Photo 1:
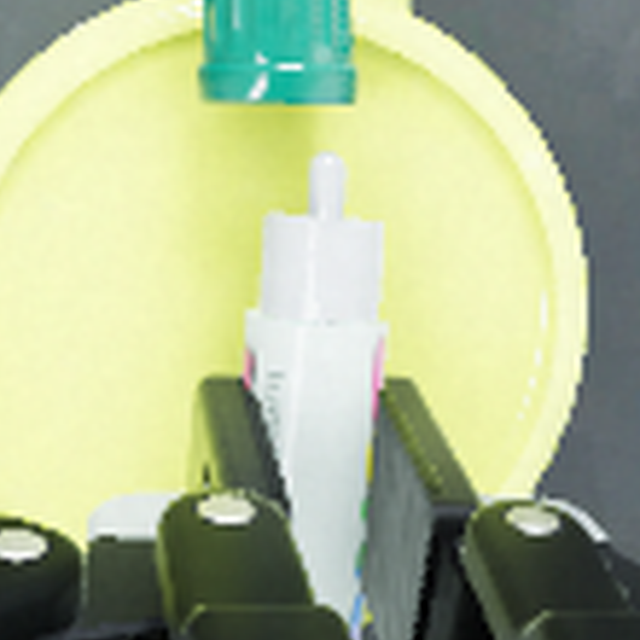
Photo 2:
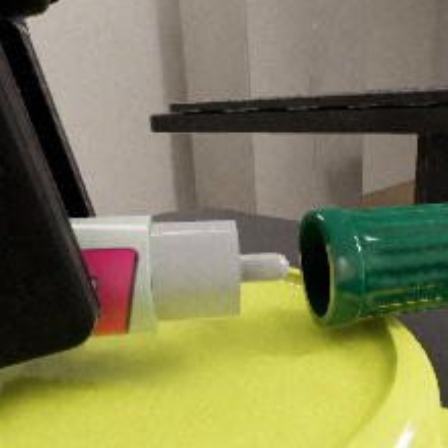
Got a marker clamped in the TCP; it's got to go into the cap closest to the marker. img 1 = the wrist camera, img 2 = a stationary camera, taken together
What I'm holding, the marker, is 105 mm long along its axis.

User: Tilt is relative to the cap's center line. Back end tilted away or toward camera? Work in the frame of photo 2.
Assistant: away

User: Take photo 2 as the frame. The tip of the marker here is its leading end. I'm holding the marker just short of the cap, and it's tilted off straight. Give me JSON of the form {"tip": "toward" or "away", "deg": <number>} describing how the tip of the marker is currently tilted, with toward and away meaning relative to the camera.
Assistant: {"tip": "toward", "deg": 2}

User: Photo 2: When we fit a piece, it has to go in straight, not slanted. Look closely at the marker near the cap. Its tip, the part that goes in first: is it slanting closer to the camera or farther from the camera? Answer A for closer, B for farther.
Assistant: A

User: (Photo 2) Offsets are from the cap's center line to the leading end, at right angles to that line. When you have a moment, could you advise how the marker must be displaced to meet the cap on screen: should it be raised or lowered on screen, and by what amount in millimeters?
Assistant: Lowered, 0.8 mm

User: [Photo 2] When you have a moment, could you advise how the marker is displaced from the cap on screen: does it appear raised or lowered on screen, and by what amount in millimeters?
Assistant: Raised, 0.8 mm

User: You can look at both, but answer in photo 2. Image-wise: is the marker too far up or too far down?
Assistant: Too far up

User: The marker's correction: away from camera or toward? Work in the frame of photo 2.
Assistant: Away from the camera.

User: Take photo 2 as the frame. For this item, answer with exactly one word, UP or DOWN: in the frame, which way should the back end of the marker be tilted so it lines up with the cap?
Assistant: DOWN
